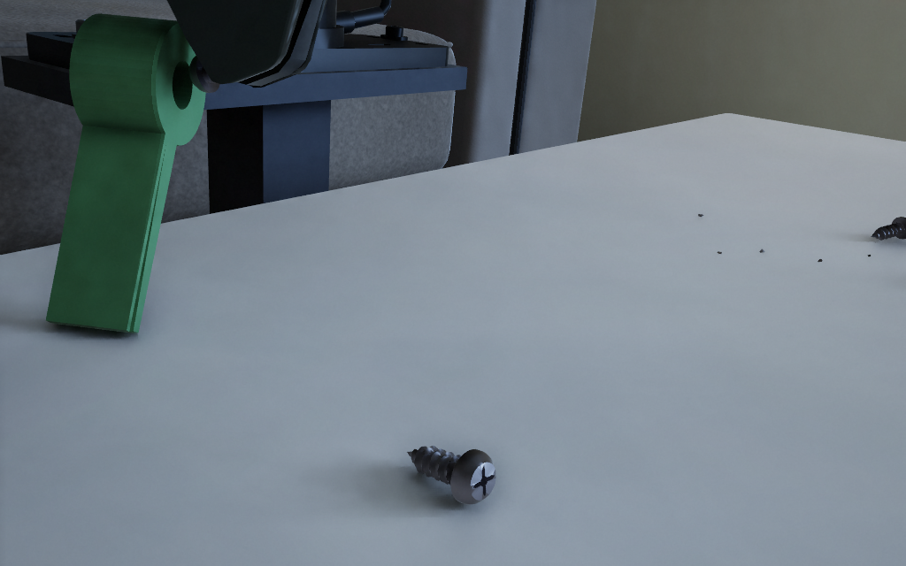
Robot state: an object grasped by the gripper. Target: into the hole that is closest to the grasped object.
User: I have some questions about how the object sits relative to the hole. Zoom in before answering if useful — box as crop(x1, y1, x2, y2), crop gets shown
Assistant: crop(130, 20, 260, 150)
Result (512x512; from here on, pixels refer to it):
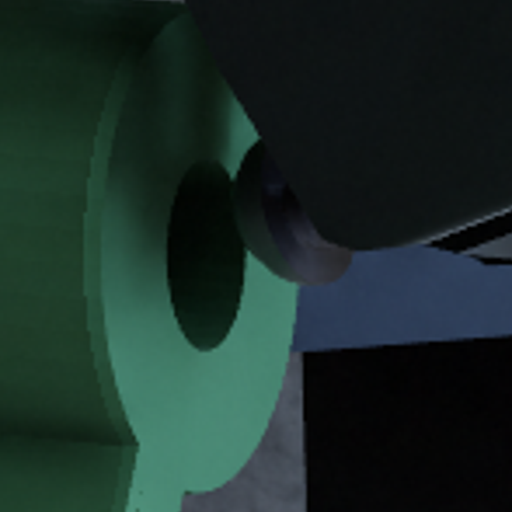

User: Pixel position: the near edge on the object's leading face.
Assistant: (216, 213)

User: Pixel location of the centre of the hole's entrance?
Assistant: (207, 255)

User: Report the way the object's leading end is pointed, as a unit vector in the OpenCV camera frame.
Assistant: [-0.94, 0.05, 0.35]

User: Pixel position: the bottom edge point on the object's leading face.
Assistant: (275, 291)

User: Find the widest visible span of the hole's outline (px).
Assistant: 193 px

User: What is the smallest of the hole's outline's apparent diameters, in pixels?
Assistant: 79 px

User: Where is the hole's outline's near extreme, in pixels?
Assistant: (166, 251)

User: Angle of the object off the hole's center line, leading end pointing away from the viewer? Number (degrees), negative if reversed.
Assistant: 14

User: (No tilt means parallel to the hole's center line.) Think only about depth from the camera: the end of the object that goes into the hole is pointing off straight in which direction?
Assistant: Away from the camera

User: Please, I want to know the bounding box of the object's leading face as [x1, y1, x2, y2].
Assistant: [214, 136, 312, 291]

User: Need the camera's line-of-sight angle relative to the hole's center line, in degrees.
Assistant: 67 degrees

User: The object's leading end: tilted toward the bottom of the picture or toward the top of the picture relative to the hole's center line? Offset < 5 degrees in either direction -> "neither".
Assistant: down

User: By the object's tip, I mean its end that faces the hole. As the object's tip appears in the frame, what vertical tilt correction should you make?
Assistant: Tip tilted up

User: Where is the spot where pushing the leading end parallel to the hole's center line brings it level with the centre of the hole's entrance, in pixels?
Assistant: (188, 206)

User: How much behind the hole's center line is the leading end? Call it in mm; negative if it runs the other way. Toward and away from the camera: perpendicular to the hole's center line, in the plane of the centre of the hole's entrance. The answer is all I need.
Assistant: -1.9

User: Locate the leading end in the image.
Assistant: (264, 214)
